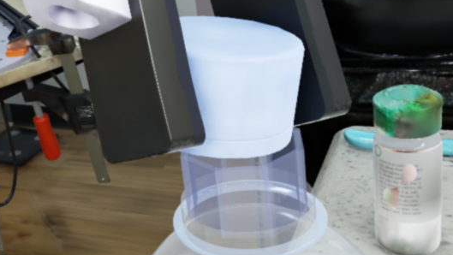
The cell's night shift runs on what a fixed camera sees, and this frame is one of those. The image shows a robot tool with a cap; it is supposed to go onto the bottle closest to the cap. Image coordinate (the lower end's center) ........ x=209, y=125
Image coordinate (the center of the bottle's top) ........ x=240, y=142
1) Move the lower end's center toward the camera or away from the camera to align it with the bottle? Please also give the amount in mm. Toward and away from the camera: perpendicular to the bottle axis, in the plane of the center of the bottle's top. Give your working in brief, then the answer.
Lower end at x=209, y=125, bottle at x=240, y=142
Gap along the axis ≈ 5.7 mm
Pushed straight on, it lands at x=212, y=151
Its miss has a component of 6.7 px toward the camera
Scale that way ≈ 2.23 px/mm
Offset = 6.7 / 2.23 = 3.0 mm
So: away, 3.0 mm
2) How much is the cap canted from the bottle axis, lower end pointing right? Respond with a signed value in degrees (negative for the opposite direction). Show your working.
Lower end at x=209, y=125
10 mm back along its center line: x=215, y=77
If it were straight, that would be at x=204, y=78
The difference has a component of 11.5 px right
At about 5.44 px/mm, that's 11.5 / 5.44 = 2.1 mm
Its back end leans asin(2.1 / 10) = 12° that way, so its lower end points left
So: -12
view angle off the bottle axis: 64°
